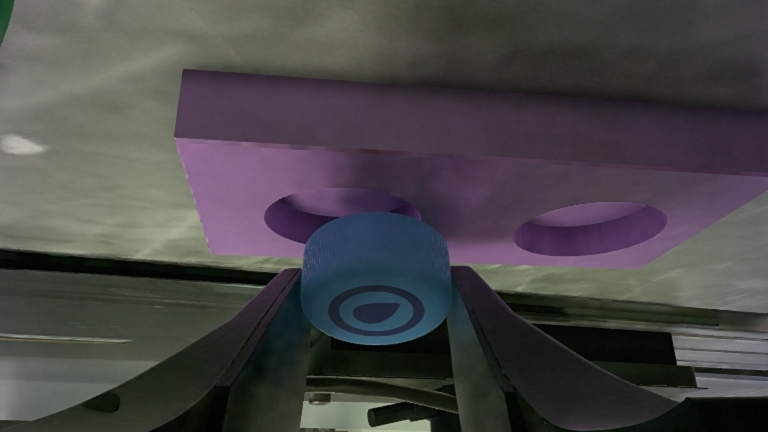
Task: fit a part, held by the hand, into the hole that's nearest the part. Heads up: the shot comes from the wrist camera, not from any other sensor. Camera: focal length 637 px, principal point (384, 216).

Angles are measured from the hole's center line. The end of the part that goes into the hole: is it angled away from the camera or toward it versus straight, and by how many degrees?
Away from the camera, 17.2°
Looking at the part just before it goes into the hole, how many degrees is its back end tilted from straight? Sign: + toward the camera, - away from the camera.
+17.2°
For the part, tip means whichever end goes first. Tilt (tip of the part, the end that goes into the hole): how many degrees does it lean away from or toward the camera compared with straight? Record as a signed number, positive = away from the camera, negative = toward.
17.2°
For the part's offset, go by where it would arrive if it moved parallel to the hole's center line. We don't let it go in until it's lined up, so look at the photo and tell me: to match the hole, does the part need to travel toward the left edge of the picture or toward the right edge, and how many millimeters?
Toward the left edge, 8 mm
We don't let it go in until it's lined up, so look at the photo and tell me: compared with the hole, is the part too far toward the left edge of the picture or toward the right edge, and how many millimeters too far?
Toward the right edge, 8 mm
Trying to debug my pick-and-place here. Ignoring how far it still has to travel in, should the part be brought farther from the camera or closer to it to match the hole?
Closer
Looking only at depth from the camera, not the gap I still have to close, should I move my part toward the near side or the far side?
Toward the near side.
